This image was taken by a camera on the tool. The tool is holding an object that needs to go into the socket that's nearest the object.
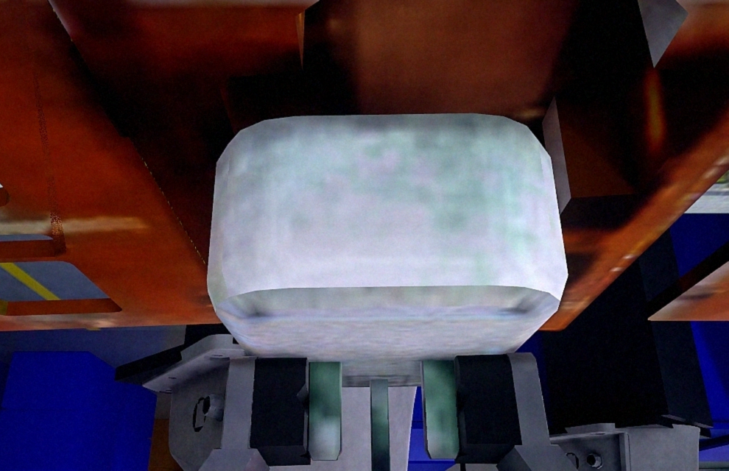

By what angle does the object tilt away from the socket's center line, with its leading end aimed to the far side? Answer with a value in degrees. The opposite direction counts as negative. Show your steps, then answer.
If it were straight, the object would be seen about 63° from end-on
It's seen about 65° from end-on
Its rear end leans 65 - 63 = 2° to the far side, so its leading end points to the near side
Answer: -2
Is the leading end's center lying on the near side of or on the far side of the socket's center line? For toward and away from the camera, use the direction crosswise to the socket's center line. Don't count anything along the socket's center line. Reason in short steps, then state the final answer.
Leading end at (377, 210), socket at (458, 145)
Gap along the axis ≈ 12.2 mm
Pushed straight in, it lands at (377, 160)
Its miss has a component of 9.8 px to the far side
Scale that way ≈ 2.48 px/mm
Offset = 9.8 / 2.48 = 4.0 mm
Answer: far side
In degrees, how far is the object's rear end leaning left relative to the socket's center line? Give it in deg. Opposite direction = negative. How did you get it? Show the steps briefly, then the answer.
Leading end at (377, 210)
50 mm back along its center line: (385, 463)
If it were straight, that would be at (382, 462)
The difference has a component of 2.3 px right
At about 5.61 px/mm, that's 2.3 / 5.61 = 0.4 mm
Its rear end leans asin(0.4 / 50) = 0° that way
Answer: 0
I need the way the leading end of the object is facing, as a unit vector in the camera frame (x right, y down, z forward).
[-0.01, -0.92, 0.39]
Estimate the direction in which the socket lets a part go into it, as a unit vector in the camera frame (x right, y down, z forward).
[0.00, -0.91, 0.41]
